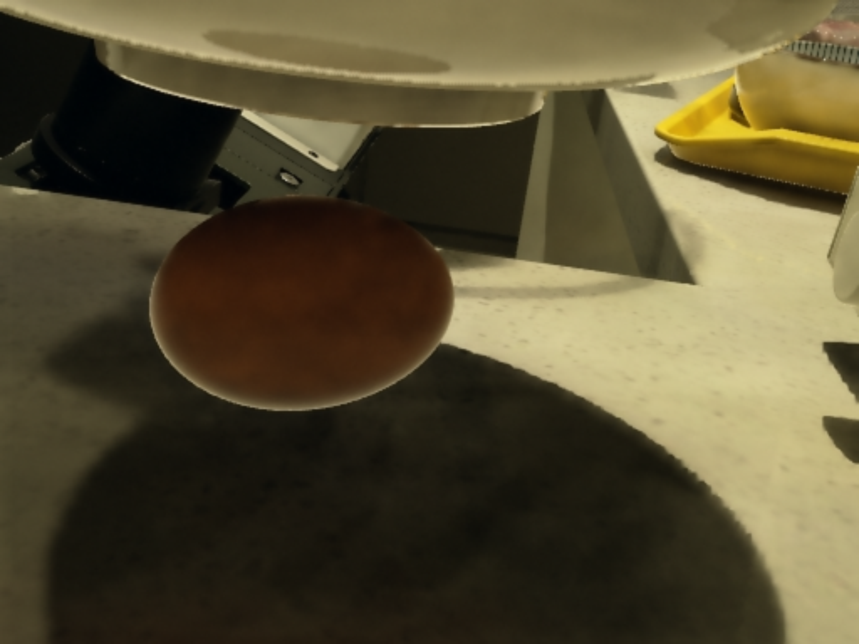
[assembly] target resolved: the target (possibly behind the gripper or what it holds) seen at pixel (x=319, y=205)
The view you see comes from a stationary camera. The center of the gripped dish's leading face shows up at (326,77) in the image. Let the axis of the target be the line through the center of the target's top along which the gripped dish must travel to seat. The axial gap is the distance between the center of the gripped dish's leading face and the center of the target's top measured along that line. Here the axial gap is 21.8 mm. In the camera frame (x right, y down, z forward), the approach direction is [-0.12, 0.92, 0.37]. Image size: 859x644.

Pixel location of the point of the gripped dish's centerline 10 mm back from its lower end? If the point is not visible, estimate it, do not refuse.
(330,26)

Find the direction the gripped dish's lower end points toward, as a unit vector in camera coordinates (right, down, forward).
[-0.12, 0.92, 0.37]

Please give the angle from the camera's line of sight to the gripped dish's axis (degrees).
81

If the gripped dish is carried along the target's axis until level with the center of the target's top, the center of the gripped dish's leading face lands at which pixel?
(317,182)

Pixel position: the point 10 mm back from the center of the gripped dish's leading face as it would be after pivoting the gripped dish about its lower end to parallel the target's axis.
(330,26)

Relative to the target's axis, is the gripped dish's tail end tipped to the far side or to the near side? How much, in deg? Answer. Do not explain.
0°

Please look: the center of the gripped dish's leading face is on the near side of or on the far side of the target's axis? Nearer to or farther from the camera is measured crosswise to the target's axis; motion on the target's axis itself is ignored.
Far side

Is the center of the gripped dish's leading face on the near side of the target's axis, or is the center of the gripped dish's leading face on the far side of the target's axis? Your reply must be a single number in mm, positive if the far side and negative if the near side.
17.0

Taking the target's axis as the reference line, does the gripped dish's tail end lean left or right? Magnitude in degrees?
0°

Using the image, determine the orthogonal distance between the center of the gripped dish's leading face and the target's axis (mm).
17.0
